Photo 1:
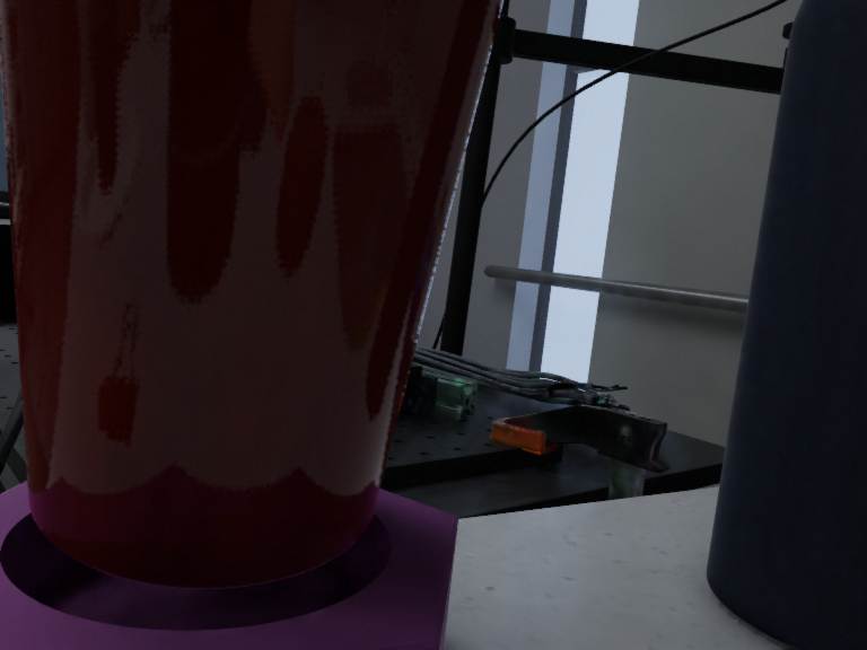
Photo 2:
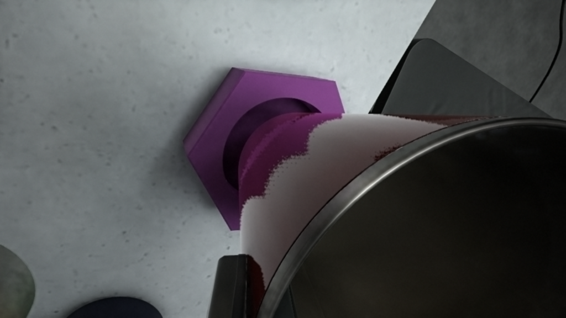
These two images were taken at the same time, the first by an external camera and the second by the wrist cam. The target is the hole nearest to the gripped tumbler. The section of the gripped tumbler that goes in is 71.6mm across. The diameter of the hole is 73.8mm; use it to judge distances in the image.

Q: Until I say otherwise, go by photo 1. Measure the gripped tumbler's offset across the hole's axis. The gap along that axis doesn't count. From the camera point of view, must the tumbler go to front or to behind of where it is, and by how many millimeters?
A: To front, 8.2 mm
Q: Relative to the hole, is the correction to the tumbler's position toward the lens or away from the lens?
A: Toward the lens
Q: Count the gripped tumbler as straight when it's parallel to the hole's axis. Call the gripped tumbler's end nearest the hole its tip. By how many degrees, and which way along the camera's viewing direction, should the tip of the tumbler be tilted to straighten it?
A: 11° toward the camera
